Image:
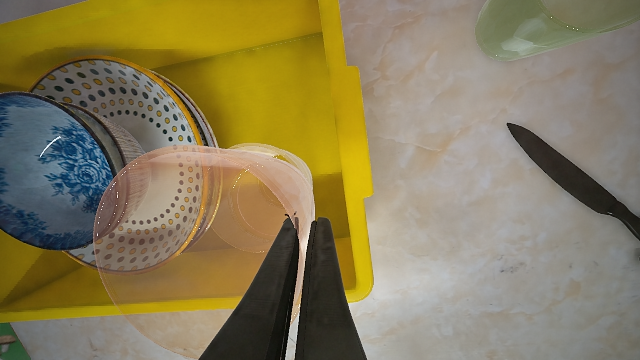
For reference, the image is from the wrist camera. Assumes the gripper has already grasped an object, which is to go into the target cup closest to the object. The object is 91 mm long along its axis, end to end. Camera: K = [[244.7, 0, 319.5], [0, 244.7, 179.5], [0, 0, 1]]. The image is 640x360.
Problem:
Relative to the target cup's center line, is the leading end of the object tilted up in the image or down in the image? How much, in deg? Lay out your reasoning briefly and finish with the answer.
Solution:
Leading end at (272, 201)
50 mm back along its center line: (242, 224)
If it were straight, that would be at (242, 223)
The difference has a component of 1.1 px down in the image
At about 1.83 px/mm, that's 1.1 / 1.83 = 0.6 mm
Its tail end leans asin(0.6 / 50) = 1° that way, so its leading end points up in the image
Answer: Up, 1 degree
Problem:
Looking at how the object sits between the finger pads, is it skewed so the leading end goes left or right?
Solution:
Right
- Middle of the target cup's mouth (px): (253, 199)
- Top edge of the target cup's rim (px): (250, 145)
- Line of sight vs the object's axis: 23 degrees
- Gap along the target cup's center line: 2.8 mm
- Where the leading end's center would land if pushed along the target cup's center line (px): (273, 200)
